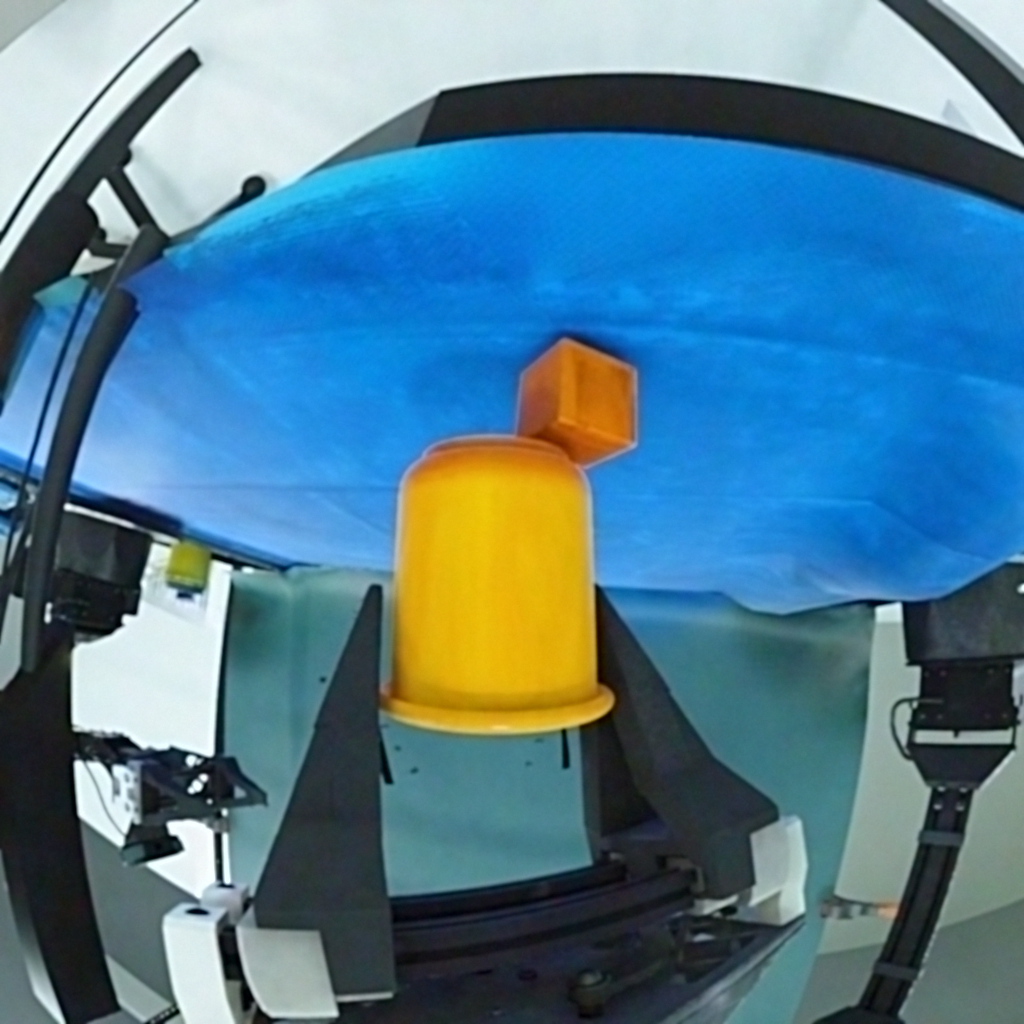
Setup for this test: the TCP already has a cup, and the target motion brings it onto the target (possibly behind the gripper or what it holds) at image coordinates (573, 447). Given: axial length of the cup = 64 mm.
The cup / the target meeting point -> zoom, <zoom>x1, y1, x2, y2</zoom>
<zoom>280, 280, 780, 780</zoom>
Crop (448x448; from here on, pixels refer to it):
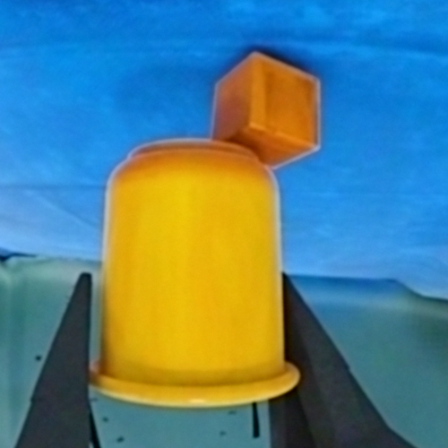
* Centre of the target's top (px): (263, 149)
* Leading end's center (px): (193, 159)
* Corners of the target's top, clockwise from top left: (207, 150), (249, 124), (321, 149), (273, 169)
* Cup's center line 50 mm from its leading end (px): (191, 332)
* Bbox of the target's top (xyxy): [207, 124, 321, 169]
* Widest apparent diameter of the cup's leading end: 130 px
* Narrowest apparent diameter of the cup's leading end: 36 px
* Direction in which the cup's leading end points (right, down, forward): [0.01, -0.98, 0.17]
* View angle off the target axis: 68 degrees
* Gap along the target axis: 0.7 cm
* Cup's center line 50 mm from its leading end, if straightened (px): (175, 332)
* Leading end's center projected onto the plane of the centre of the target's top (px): (195, 137)
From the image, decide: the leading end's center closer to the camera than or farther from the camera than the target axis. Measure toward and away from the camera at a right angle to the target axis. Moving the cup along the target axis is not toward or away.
Closer
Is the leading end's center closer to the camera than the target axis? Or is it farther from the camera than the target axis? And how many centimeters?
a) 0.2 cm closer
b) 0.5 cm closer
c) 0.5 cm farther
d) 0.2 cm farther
b
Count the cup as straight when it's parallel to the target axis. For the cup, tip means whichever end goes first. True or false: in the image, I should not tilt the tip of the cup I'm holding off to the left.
True
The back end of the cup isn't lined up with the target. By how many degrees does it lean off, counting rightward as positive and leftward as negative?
+5°
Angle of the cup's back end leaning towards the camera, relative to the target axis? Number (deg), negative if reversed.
-5
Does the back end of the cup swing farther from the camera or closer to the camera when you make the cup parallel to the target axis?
Closer
